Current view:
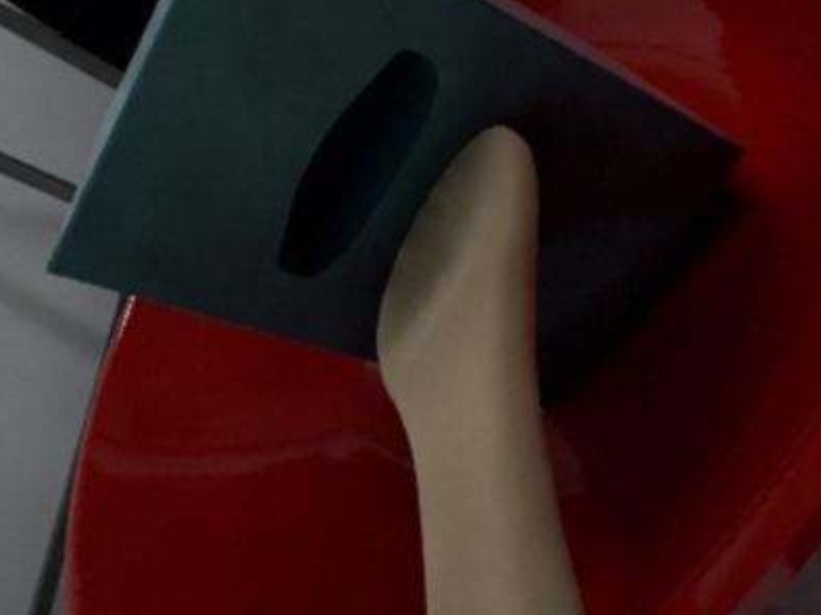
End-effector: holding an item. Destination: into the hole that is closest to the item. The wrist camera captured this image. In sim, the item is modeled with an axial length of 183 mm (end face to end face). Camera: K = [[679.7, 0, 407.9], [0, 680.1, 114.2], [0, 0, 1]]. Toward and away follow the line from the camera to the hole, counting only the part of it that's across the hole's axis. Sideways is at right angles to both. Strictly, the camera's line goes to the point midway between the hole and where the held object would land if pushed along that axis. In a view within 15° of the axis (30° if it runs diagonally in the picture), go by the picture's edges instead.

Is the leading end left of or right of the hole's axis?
right
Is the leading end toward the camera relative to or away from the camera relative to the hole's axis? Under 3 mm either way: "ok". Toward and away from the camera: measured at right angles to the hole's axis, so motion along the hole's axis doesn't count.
away
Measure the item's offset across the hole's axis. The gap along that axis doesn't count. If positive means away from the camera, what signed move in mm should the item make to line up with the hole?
-9 mm
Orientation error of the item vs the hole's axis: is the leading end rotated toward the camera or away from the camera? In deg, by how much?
10° away
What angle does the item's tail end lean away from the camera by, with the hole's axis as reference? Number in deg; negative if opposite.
-10
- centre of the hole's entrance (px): (353, 170)
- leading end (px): (442, 192)
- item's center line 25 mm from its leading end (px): (458, 302)
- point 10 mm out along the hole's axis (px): (367, 212)
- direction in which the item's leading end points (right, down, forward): [-0.01, -0.32, 0.95]
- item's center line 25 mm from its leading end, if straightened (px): (512, 319)
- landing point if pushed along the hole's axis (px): (441, 191)
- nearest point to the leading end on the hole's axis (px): (353, 171)
